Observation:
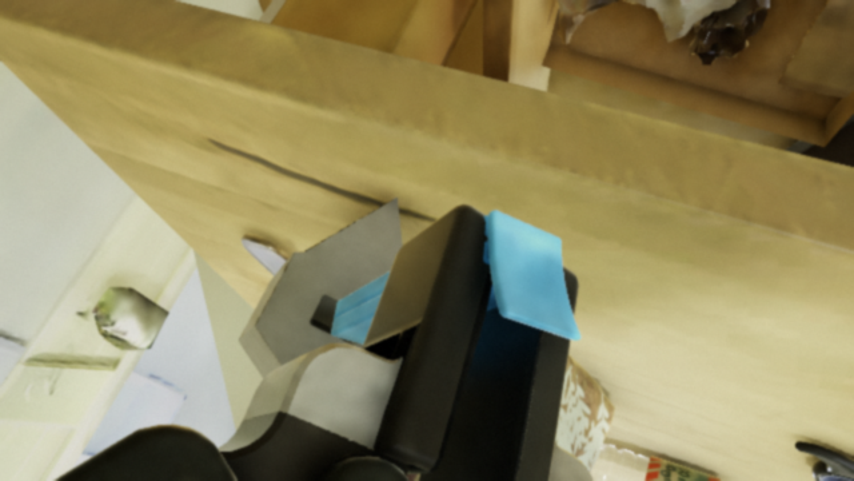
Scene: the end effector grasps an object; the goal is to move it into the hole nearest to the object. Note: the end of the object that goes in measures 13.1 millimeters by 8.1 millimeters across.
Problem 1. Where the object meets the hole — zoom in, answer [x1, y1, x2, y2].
[250, 250, 400, 400]
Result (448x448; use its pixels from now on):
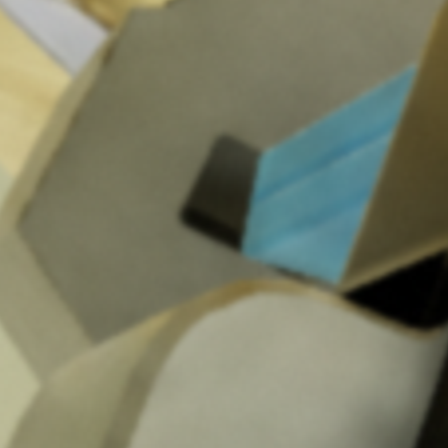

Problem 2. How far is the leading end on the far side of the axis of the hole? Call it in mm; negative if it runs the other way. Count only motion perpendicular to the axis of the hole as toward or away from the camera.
-3

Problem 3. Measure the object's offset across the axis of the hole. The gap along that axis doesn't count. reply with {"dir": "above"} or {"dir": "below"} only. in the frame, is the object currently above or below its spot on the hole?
{"dir": "below"}

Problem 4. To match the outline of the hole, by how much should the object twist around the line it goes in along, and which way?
Clockwise, 12°.

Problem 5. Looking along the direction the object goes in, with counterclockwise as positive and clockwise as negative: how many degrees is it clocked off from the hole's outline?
12°

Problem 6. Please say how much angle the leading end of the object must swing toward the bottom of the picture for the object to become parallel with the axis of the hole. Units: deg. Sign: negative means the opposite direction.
-1

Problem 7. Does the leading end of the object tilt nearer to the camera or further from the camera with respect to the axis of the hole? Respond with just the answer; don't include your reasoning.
nearer
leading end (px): [327, 227]
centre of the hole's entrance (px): [267, 210]
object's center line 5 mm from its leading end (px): [357, 213]
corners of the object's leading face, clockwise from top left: [257, 151], [412, 199], [396, 302], [236, 258]
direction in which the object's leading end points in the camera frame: [-0.52, 0.32, 0.79]
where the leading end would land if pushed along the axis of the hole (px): [246, 259]
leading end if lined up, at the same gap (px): [350, 169]
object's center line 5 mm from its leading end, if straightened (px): [347, 219]
